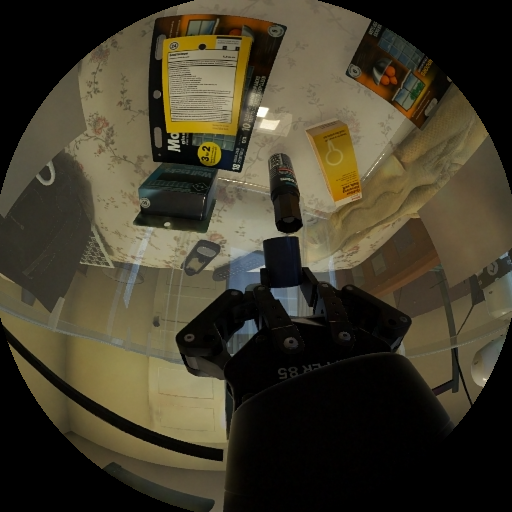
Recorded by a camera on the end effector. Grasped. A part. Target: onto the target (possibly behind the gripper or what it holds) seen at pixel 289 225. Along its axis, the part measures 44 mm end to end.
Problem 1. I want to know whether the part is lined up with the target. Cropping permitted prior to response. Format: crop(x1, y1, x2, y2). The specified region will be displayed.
crop(220, 210, 320, 310)
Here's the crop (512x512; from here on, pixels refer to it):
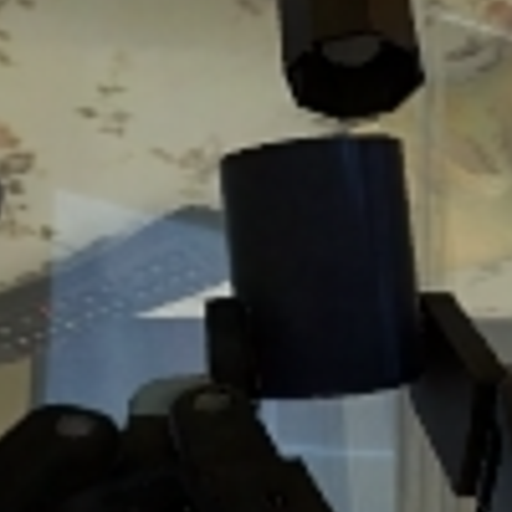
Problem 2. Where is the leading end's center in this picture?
(309, 151)
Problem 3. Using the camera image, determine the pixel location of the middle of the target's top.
(356, 77)
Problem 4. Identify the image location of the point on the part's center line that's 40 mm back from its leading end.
(332, 367)
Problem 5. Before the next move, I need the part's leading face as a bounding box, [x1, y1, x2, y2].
[217, 133, 402, 167]
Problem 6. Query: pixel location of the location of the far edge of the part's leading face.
(313, 163)
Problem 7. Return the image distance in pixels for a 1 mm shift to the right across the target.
5.0
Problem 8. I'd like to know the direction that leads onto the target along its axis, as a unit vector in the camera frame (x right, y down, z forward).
[0.00, -0.87, 0.49]
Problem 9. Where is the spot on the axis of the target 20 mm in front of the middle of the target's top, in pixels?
(366, 161)
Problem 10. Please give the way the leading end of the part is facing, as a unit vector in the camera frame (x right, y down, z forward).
[-0.10, -0.99, 0.07]
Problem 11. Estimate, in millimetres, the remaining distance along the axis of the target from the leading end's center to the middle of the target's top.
17.7 mm
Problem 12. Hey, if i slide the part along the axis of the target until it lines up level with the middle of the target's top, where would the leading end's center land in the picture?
(303, 78)
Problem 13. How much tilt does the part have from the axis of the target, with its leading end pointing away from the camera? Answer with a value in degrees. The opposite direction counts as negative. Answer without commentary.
-26.2
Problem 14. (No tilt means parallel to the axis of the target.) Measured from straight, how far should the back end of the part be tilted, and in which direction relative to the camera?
26.2°, toward the camera
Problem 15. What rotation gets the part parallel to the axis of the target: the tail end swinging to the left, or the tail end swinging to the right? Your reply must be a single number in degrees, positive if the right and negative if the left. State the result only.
-0.7
